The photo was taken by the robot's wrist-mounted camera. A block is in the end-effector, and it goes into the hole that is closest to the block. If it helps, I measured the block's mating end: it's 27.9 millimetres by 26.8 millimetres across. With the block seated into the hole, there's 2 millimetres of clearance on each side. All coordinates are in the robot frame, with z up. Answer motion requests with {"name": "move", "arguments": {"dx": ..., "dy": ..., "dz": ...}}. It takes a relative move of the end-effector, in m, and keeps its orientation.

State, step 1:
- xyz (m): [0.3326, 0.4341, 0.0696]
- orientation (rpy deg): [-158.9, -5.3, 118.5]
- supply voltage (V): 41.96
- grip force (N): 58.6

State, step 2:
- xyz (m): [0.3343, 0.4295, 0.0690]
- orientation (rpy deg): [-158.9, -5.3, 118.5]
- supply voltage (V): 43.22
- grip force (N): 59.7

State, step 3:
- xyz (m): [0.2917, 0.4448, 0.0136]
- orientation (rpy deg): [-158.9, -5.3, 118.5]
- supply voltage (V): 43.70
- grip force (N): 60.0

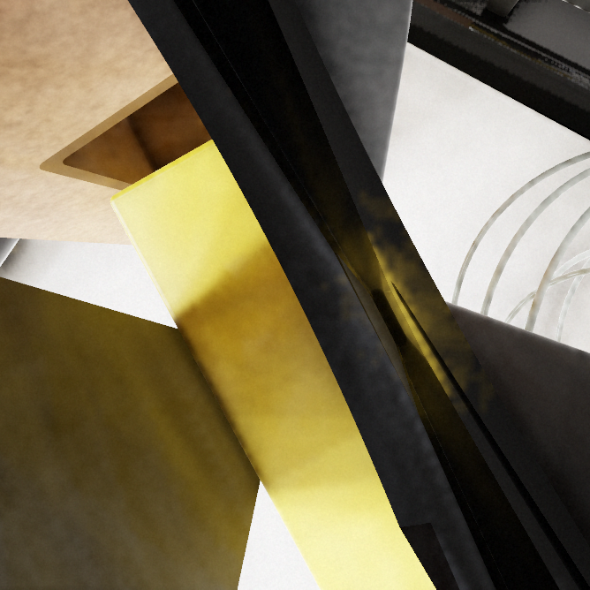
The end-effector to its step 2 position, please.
{"name": "move", "arguments": {"dx": 0.0426, "dy": -0.0153, "dz": 0.0554}}
